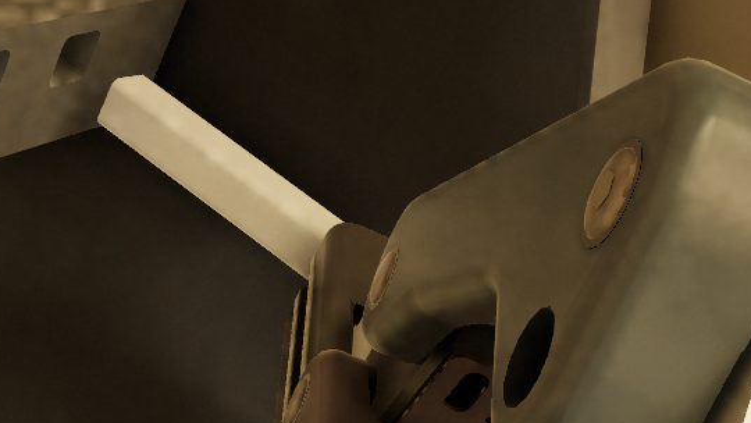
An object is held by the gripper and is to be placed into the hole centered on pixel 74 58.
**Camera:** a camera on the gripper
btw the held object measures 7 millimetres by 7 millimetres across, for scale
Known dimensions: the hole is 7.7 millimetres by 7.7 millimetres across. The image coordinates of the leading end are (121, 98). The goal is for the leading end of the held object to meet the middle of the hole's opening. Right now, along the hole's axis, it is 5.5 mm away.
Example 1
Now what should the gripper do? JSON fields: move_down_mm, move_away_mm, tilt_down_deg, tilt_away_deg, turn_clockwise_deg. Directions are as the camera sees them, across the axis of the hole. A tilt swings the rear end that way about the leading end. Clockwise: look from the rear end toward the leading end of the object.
{"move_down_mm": -0.9, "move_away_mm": -6.4, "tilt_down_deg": -2, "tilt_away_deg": 4, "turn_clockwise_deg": -1}
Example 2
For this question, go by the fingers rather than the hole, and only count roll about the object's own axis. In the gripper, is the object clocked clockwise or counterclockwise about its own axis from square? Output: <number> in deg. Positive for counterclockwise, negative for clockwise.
0
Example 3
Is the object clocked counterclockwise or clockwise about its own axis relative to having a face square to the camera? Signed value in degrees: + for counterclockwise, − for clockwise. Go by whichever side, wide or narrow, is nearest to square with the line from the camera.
27
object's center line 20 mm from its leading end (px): (233, 182)
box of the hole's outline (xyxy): [46, 29, 102, 88]
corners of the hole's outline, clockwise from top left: (66, 37), (102, 29), (83, 79), (46, 88)
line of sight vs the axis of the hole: 63°
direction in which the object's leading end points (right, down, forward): [-0.78, -0.57, 0.24]
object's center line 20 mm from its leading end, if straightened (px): (240, 180)
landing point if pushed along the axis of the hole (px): (89, 77)
